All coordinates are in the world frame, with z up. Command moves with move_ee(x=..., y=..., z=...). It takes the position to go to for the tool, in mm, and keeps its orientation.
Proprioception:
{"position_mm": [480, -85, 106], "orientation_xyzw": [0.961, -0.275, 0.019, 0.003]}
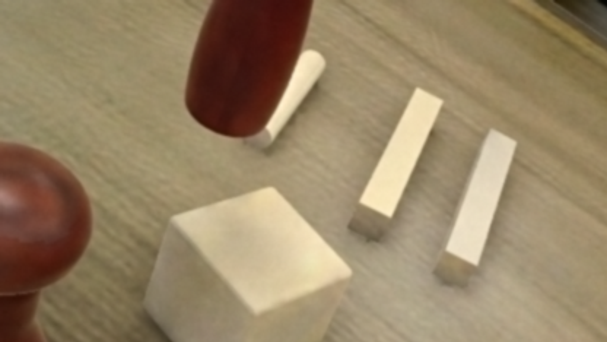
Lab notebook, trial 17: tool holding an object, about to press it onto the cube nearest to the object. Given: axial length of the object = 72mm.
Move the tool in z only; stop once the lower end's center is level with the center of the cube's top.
move_ee(x=480, y=-85, z=82)
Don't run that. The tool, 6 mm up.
move_ee(x=480, y=-85, z=112)
